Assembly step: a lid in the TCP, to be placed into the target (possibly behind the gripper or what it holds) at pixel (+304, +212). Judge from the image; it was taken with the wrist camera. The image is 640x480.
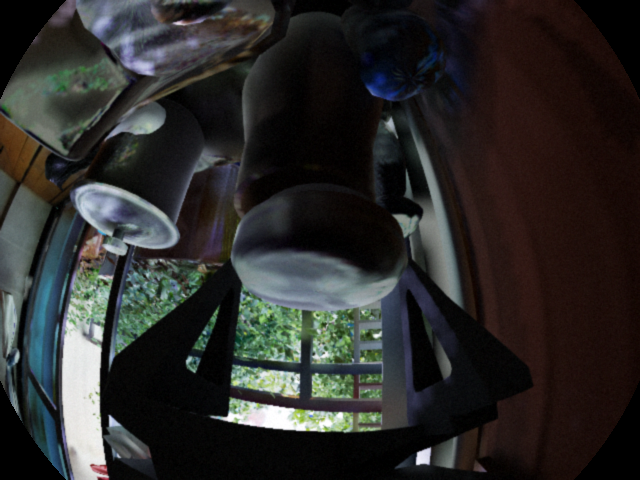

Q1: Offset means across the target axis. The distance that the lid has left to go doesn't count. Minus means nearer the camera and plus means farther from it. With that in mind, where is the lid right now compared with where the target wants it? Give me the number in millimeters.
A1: -4.7 mm

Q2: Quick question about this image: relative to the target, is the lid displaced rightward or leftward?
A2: It's displaced rightward.

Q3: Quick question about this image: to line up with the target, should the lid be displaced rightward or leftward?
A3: It should be displaced leftward.

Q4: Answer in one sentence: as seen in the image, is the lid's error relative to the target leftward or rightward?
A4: Its error is rightward.

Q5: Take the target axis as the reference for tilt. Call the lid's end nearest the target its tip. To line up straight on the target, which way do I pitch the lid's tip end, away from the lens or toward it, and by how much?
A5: Toward the lens, 9°

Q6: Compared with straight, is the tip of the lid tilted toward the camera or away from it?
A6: The tip is tilted 9° away from the camera.

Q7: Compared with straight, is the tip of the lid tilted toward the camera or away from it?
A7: The tip is tilted 9° away from the camera.
